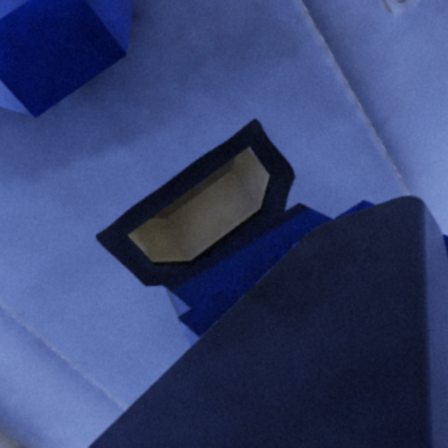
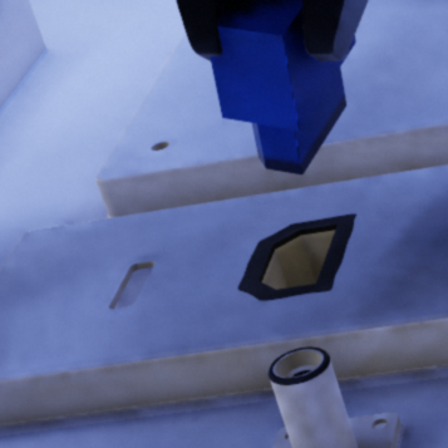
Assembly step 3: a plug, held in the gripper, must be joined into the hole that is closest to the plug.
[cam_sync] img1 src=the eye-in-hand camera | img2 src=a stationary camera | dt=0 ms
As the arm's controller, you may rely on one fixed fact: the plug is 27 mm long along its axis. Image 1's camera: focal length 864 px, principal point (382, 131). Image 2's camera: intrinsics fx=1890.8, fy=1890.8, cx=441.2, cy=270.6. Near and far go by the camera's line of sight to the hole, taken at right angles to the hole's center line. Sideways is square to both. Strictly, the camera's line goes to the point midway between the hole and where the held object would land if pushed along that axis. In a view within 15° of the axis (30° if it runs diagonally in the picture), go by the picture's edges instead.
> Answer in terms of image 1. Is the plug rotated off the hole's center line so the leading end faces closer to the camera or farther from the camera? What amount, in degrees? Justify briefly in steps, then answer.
Leading end at (247, 272)
10 mm back along its center line: (295, 304)
If it were straight, that would be at (285, 331)
The difference has a component of 13.4 px closer to the camera
At about 7.27 px/mm, that's 13.4 / 7.27 = 1.8 mm
Its tail end leans asin(1.8 / 10) = 10° that way, so its leading end points farther from the camera
Final answer: Farther, 10°
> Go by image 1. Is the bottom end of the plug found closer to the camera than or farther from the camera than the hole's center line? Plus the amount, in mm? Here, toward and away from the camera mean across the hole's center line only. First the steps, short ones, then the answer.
Image 1: leading end at (247, 272), hole at (206, 214)
Image 2: leading end at (300, 135), hole at (298, 256)
Let g be the gap along the axis, d the offset away from image 1's camera, and s the offset to the right in image 1
s ≈ 0.3 mm
In image 1 it looks 7.4 mm out along the axis: 0.61 g + 0.79 d = 7.4
In image 2 it looks 17.0 mm out along the axis: 0.9 g + 0.18 d - 0.4 s = 17.0
Solving: g = 20.3 mm, d = -6.3 mm
Final answer: Closer, 6.3 mm
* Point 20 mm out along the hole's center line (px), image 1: (267, 307)
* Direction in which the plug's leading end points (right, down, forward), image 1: [-0.58, -0.18, 0.79]
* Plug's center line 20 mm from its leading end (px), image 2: (280, 24)
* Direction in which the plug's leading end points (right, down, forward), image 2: [0.09, 0.73, 0.68]
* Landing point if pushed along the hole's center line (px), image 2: (336, 253)
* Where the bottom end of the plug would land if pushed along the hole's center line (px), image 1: (186, 179)
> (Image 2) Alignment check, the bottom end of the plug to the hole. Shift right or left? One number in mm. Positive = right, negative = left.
-5.7
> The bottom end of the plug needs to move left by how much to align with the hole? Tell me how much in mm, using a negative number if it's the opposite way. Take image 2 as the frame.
+5.7
